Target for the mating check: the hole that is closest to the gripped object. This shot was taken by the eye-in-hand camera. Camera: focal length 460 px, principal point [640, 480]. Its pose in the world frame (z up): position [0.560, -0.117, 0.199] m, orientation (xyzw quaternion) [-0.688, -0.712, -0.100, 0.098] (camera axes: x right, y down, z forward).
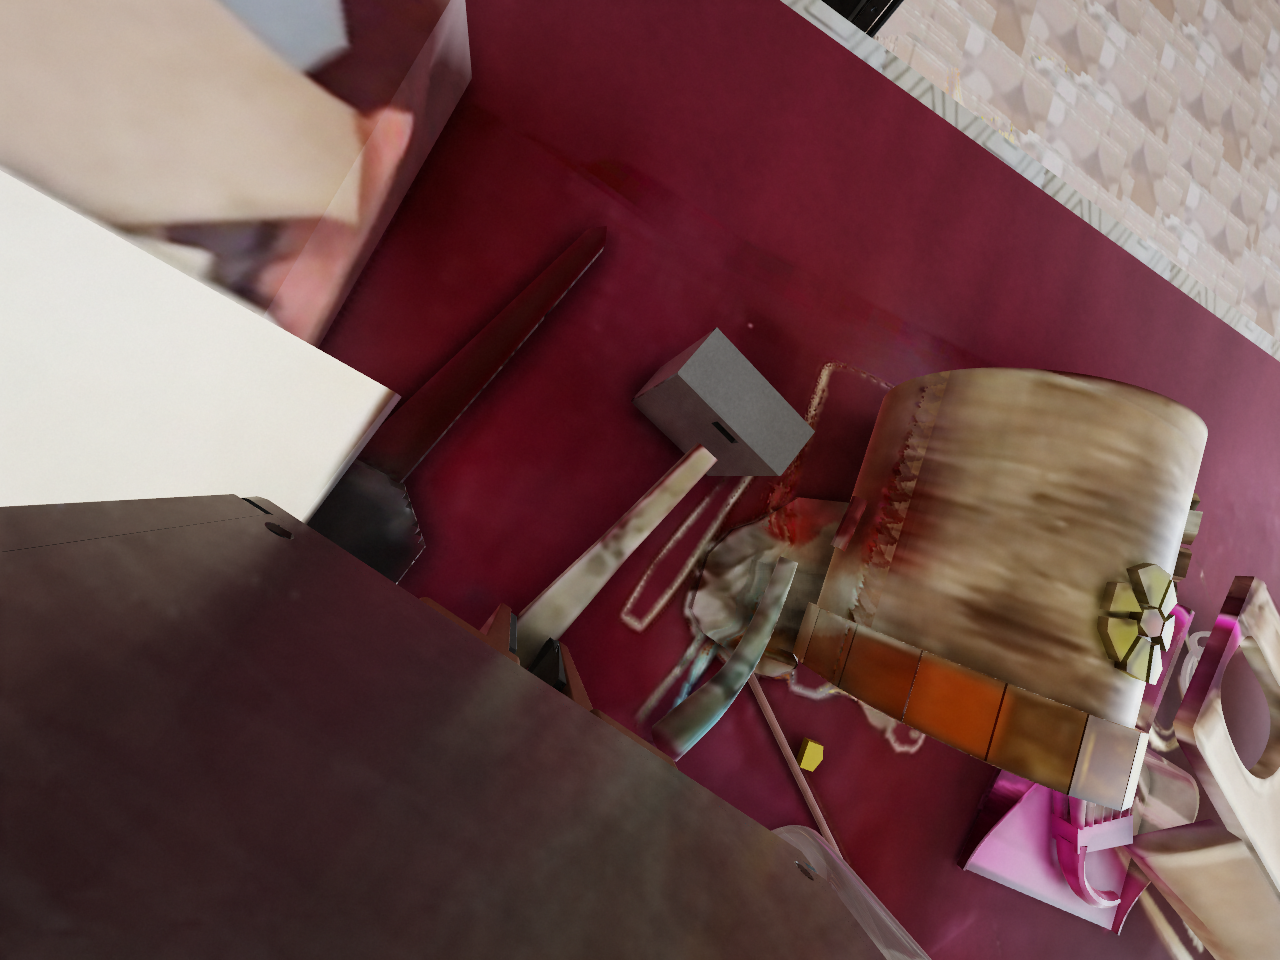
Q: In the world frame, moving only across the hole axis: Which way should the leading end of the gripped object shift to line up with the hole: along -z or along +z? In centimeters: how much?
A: +z, 0.18 cm

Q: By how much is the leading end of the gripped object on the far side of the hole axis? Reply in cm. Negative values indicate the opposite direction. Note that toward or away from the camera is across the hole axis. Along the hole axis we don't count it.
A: 0.17

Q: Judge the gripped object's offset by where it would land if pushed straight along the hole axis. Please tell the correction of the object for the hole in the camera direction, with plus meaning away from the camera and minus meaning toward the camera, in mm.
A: -1.7 mm

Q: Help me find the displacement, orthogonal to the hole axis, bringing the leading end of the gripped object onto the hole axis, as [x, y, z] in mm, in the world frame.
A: [0.0, 0.1, 1.8]

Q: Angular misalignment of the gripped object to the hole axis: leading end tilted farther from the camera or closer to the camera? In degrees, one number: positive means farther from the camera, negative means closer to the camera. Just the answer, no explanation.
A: -14

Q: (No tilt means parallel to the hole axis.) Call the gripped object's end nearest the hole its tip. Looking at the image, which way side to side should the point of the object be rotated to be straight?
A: Left

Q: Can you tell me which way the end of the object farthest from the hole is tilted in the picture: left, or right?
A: Left

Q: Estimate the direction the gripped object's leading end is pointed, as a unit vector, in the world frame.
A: [-0.75, 0.61, 0.26]

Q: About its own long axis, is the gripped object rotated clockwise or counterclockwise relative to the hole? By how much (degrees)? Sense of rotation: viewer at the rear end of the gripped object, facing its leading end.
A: Clockwise, 1 degree

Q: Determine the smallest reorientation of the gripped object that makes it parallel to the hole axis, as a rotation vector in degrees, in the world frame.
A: [-10, -12, 0]

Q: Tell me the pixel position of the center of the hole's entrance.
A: [724, 432]

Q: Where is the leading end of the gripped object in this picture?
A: [707, 450]

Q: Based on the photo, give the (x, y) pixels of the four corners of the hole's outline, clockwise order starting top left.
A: [711, 422], [717, 421], [738, 442], [731, 443]

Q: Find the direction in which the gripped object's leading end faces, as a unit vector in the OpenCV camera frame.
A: [0.68, -0.73, -0.08]

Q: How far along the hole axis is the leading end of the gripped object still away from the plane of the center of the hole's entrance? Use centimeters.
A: 0.85 cm

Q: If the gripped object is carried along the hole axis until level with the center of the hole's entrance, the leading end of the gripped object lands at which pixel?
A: [722, 433]
